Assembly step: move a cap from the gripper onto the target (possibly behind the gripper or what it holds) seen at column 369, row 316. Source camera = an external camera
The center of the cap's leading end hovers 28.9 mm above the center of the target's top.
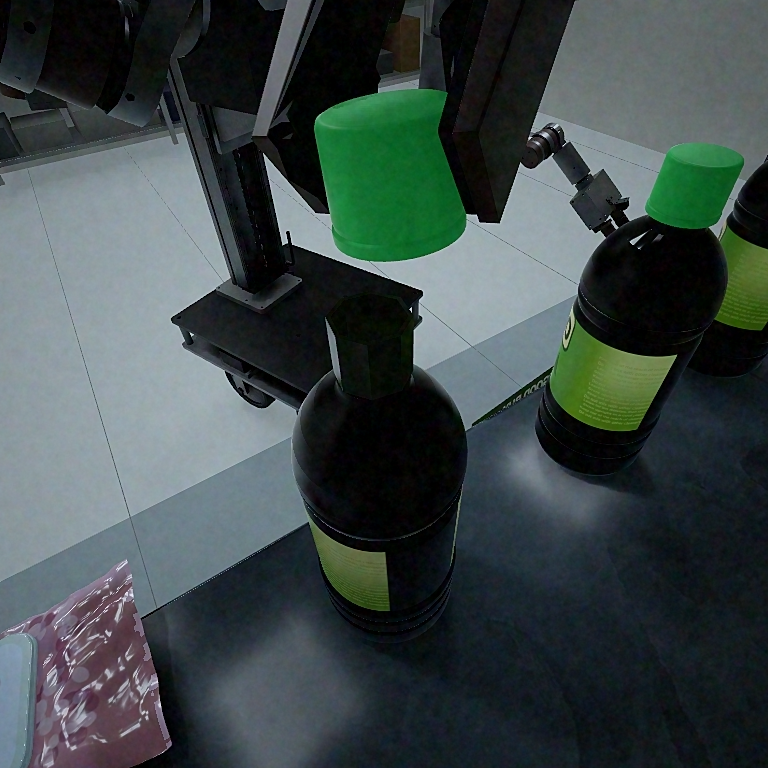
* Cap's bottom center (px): [399, 229]
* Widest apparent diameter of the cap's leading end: 134 px
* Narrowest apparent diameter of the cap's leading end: 57 px
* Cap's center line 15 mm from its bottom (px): [391, 161]
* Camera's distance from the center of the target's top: 13.5 cm
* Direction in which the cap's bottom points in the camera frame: [0.13, 0.73, 0.67]
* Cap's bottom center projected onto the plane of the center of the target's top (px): [400, 328]
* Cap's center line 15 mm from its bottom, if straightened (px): [398, 162]
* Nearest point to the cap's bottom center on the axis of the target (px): [362, 219]
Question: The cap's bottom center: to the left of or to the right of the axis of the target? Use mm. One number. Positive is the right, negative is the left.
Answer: 8.6
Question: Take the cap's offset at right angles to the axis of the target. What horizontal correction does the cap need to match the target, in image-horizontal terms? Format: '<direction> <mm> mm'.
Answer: left 8.6 mm
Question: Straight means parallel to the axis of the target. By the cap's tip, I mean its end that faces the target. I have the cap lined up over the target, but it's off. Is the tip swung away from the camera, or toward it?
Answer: Toward the camera.
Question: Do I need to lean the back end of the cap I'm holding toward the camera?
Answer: Yes.
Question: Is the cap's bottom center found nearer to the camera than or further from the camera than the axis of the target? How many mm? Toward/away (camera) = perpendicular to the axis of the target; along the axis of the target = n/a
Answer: 6.0 mm nearer
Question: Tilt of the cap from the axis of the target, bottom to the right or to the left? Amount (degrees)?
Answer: 5° right
